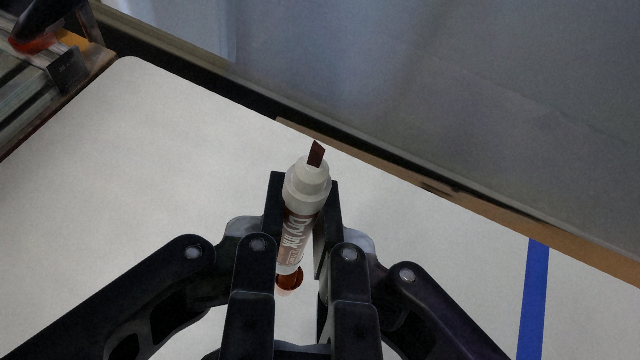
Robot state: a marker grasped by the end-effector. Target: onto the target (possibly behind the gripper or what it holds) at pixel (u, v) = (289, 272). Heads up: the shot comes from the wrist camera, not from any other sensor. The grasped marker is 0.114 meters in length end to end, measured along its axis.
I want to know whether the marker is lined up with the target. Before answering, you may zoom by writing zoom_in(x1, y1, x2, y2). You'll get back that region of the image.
zoom_in(230, 220, 330, 320)
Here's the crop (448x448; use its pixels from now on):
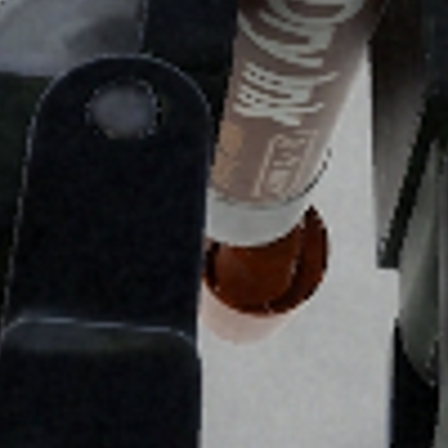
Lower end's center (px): (243, 176)
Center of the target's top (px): (267, 235)
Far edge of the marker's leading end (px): (267, 113)
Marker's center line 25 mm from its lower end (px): (264, 109)
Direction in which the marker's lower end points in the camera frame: [-0.18, 0.49, 0.86]
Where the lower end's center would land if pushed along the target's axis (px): (237, 196)
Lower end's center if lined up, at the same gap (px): (274, 216)
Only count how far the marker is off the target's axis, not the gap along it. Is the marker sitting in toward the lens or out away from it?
out
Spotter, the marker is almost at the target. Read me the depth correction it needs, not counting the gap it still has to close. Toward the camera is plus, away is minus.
+3.5 mm
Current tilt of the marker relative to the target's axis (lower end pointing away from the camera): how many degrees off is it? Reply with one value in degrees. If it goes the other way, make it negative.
1
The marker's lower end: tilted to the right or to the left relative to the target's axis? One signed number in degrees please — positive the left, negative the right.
0
